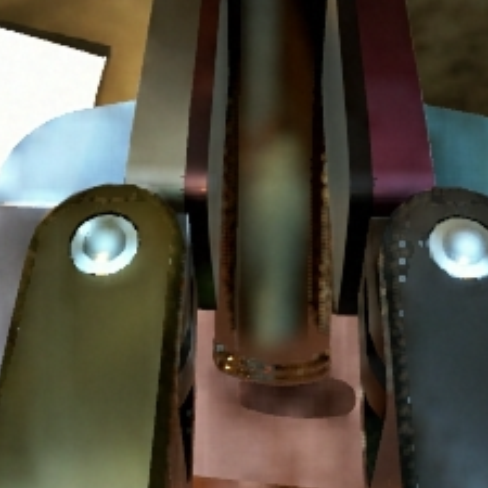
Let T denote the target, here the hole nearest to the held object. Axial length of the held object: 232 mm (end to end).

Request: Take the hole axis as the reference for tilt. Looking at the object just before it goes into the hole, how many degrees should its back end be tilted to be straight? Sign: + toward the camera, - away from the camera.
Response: -11°
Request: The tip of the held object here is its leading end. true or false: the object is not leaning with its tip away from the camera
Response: false
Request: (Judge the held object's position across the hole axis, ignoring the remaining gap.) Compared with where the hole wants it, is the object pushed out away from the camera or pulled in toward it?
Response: Pulled in
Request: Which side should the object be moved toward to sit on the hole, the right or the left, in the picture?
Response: right
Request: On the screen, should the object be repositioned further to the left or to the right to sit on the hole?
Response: It should be repositioned further to the right.
